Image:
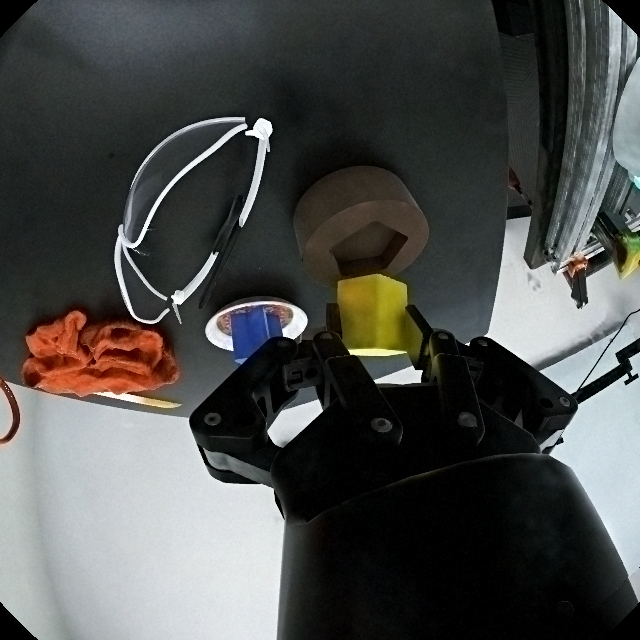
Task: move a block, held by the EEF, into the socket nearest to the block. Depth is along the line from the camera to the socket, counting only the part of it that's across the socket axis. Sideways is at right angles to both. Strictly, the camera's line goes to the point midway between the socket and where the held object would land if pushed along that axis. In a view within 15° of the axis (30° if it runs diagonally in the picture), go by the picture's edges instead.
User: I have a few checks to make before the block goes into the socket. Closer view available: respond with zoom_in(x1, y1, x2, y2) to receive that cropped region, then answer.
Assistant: zoom_in(230, 160, 470, 400)
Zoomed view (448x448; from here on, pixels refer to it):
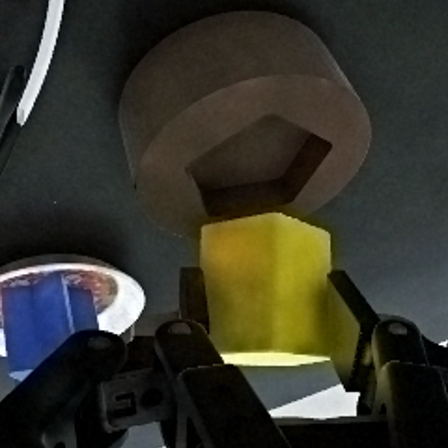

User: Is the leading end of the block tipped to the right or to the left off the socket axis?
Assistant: Right

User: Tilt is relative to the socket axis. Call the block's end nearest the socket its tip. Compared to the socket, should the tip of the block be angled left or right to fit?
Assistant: Left.

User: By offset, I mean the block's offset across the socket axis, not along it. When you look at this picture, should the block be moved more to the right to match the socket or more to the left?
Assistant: right

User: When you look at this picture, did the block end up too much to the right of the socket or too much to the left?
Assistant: left

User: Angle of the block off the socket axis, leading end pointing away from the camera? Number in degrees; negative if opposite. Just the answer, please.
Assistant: -9.7

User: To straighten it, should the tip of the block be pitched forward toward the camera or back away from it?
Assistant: The tip should be pitched back away from the camera.

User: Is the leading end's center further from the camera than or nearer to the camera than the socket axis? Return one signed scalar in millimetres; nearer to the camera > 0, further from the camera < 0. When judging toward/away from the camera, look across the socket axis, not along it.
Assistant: -19.2

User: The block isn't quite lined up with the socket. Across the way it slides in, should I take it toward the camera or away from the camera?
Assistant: toward

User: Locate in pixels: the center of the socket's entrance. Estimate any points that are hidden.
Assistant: (258, 171)

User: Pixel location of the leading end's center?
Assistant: (263, 235)

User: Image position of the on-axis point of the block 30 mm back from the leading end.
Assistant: (263, 328)

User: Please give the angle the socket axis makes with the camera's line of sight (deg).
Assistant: 53.7 degrees

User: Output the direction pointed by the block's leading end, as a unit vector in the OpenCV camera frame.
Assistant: [0.04, -0.98, 0.21]

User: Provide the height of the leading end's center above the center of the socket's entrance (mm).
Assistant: 10.1 mm

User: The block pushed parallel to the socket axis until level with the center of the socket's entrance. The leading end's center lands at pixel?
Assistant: (254, 210)

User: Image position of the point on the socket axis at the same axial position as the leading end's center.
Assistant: (269, 197)
